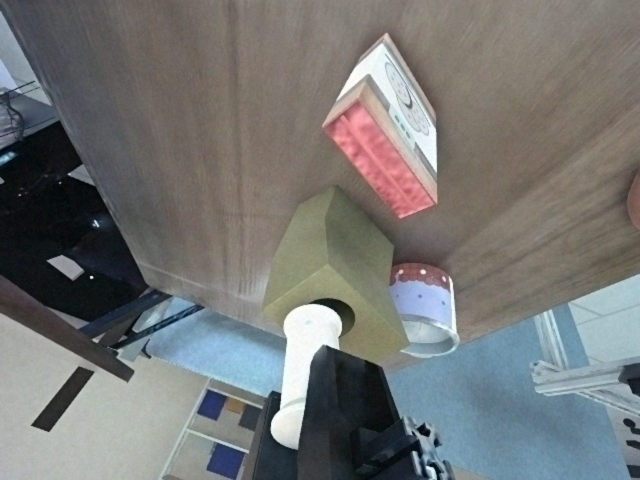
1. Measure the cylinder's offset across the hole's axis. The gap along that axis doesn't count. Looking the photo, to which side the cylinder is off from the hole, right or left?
Left
